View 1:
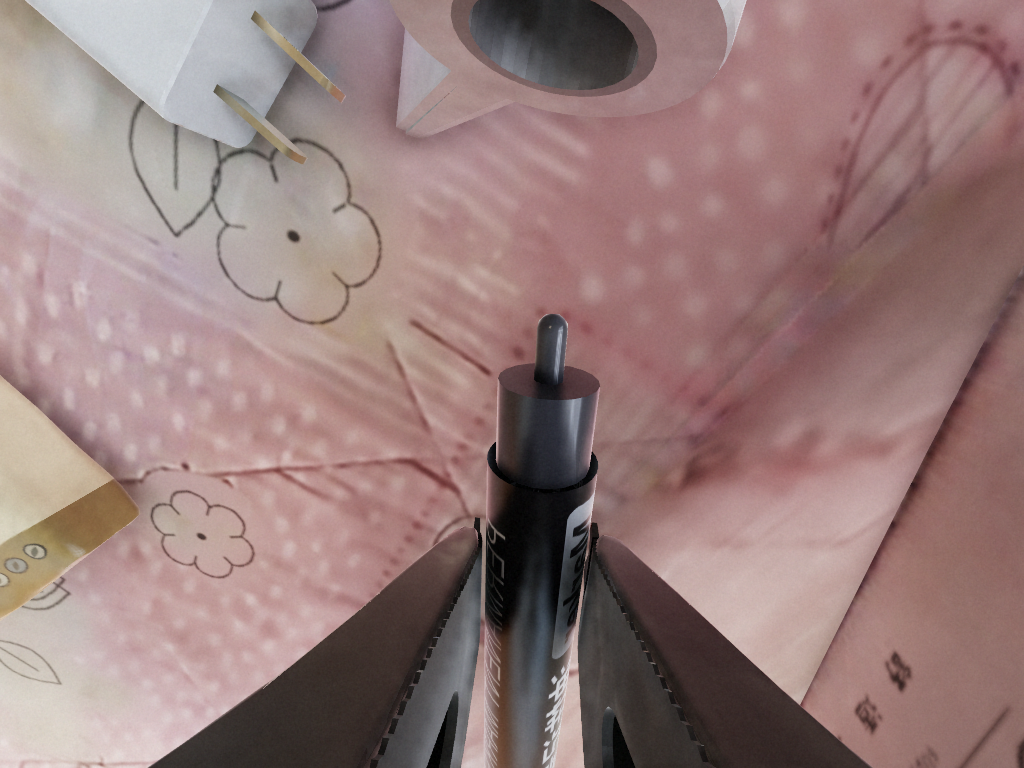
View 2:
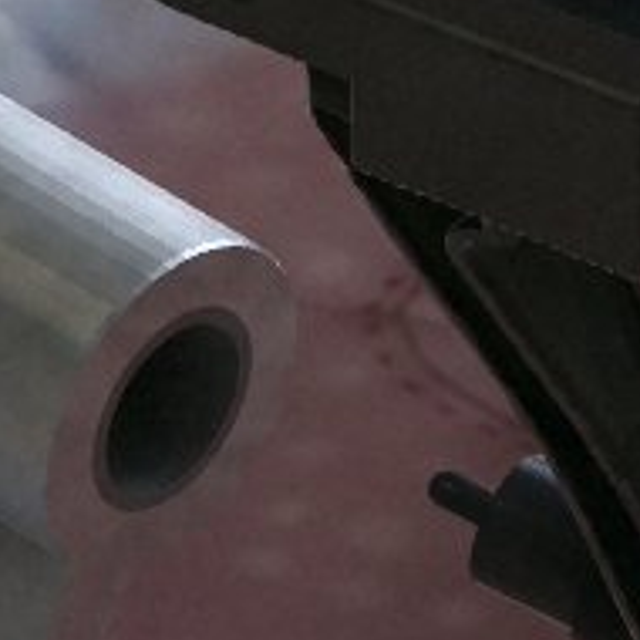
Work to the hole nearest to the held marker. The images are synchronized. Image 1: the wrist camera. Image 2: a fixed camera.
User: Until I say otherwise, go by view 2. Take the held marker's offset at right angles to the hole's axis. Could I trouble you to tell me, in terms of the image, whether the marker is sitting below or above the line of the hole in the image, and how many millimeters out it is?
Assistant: Above, 5.9 mm
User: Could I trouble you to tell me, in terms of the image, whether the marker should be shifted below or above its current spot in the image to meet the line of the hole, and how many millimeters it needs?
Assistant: Below, 5.9 mm
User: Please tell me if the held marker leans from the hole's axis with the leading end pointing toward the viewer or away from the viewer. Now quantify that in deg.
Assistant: toward, 9°
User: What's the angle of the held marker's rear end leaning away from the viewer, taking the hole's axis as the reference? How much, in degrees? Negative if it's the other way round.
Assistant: 9
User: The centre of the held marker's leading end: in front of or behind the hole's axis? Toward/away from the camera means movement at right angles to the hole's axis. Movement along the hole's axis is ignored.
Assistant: behind
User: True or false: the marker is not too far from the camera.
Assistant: False
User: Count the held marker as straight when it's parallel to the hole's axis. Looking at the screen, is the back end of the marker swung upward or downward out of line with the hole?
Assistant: upward
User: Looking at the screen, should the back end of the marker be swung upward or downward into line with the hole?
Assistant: downward
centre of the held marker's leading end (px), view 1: (553, 313)
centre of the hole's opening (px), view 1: (552, 48)
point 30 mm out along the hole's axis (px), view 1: (493, 351)
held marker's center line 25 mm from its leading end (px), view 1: (539, 501)
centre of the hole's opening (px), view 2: (172, 409)
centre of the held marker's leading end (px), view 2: (430, 481)
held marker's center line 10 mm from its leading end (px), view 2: (532, 531)
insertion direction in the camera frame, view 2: [-0.76, -0.44, 0.49]
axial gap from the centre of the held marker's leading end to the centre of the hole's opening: 23.8 mm
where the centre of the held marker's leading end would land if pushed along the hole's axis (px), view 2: (219, 354)
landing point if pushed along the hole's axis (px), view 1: (617, 46)
